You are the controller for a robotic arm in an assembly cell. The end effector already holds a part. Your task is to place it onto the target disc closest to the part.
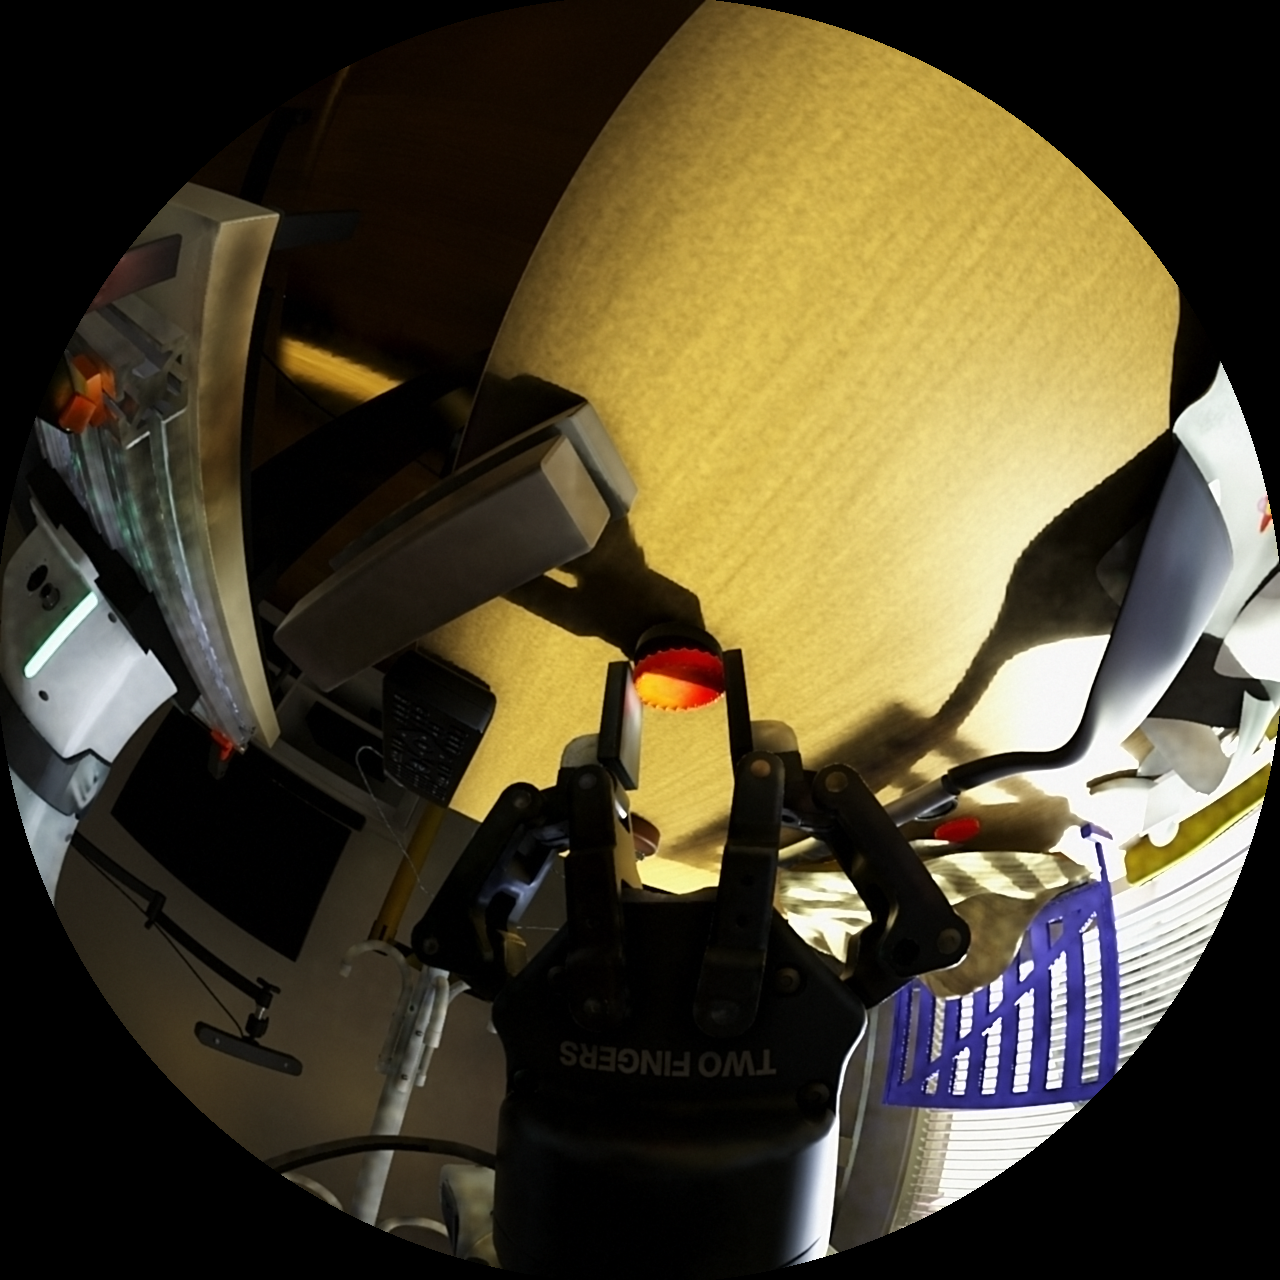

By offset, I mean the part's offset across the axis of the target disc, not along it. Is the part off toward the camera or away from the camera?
toward the camera
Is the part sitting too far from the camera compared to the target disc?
No
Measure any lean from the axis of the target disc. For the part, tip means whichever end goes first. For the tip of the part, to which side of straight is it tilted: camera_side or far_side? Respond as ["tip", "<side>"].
["tip", "camera_side"]
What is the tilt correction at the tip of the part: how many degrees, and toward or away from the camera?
8° away from the camera
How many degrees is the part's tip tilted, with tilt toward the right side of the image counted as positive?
-11°
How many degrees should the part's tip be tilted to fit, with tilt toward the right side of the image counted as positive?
11°
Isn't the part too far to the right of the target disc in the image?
Yes
